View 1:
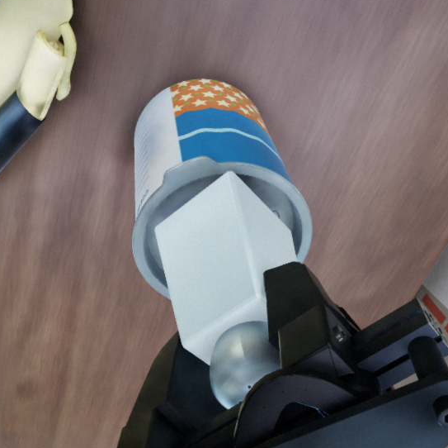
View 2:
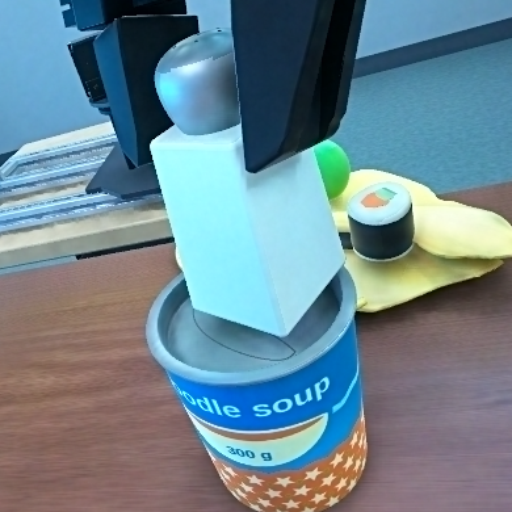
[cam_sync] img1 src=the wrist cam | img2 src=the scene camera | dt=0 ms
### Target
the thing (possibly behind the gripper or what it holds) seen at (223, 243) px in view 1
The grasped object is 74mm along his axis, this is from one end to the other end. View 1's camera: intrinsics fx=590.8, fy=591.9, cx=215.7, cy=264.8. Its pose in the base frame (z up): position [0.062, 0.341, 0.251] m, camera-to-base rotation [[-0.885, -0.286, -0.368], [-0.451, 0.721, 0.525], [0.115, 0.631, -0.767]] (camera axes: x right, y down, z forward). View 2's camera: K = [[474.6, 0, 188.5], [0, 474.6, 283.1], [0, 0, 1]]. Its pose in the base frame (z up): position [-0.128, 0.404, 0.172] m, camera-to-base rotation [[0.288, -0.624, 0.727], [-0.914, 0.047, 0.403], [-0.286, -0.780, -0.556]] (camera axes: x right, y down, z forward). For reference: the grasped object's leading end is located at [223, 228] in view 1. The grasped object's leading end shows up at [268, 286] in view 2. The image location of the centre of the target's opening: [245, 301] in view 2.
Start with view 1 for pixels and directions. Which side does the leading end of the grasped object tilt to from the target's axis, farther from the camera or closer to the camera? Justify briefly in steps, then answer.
If it were straight, the grasped object would be seen about 37° from end-on
It's seen about 38° from end-on
Its tail end leans 38 - 37 = 1° farther from the camera, so its leading end points closer to the camera
Final answer: closer

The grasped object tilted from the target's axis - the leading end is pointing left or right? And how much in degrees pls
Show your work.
Leading end at [223, 228]
50 mm back along its center line: [246, 332]
If it were straight, that would be at [245, 329]
The difference has a component of 0.9 px right
At about 3.44 px/mm, that's 0.9 / 3.44 = 0.3 mm
Its tail end leans asin(0.3 / 50) = 0° that way
Final answer: 0°

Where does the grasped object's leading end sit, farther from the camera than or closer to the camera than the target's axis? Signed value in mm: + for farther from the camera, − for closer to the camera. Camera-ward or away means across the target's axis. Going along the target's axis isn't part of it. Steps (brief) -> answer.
View 1: leading end at [223, 228], target at [223, 243]
View 2: leading end at [268, 286], target at [245, 301]
Let g be the gap along the axis, d the offset away from view 1's camera, and s the offset to the right in view 1
s ≈ 1.1 mm
In view 1 it looks -5.2 mm out along the axis: 0.62 g + 0.79 d = -5.2
In view 2 it looks 2.5 mm out along the axis: 0.79 g - 0.16 d - 0.59 s = 2.5
Solving: g = 2.3 mm, d = -8.4 mm
Final answer: -8.4

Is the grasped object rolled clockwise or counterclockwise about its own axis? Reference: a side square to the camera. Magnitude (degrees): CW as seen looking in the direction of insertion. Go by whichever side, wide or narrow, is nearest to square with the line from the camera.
counterclockwise, 29°

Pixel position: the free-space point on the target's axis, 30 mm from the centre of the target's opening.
[235, 298]

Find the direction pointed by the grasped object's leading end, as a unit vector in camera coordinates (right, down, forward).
[-0.12, -0.65, 0.75]

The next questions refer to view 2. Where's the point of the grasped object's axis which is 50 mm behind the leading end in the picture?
[226, 135]

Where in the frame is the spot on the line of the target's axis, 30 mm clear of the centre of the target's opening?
[221, 219]

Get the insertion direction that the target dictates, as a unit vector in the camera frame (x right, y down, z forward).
[0.29, 0.78, 0.56]

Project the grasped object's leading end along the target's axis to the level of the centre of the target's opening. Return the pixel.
[270, 291]

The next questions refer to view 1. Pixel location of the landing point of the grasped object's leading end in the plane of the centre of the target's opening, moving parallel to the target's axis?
[222, 225]
